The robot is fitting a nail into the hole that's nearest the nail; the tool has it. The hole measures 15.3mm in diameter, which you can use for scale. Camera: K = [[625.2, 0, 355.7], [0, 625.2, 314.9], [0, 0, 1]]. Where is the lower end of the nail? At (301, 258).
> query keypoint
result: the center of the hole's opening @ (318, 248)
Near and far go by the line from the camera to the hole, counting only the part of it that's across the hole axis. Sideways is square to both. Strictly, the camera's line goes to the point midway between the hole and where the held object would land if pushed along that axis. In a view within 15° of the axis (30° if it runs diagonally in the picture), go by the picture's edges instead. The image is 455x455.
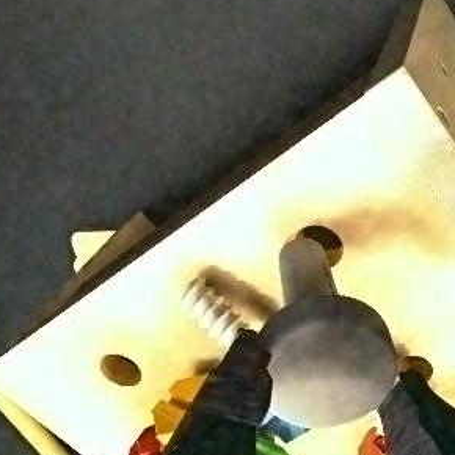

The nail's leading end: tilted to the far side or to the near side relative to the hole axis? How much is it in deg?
9° to the far side
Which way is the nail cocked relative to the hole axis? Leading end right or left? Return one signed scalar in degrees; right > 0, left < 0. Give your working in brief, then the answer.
Leading end at (301, 258)
50 mm back along its center line: (326, 365)
If it were straight, that would be at (254, 371)
The difference has a component of 63.4 px right
At about 4.35 px/mm, that's 63.4 / 4.35 = 14.6 mm
Its back end leans asin(14.6 / 50) = 17° that way, so its leading end points left
So: -17
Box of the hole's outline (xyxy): [293, 225, 343, 269]
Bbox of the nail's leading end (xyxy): [278, 237, 325, 278]
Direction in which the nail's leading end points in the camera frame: [-0.18, -0.56, 0.81]
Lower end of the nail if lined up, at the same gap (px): (313, 258)
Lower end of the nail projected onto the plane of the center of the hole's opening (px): (306, 247)
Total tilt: 19°
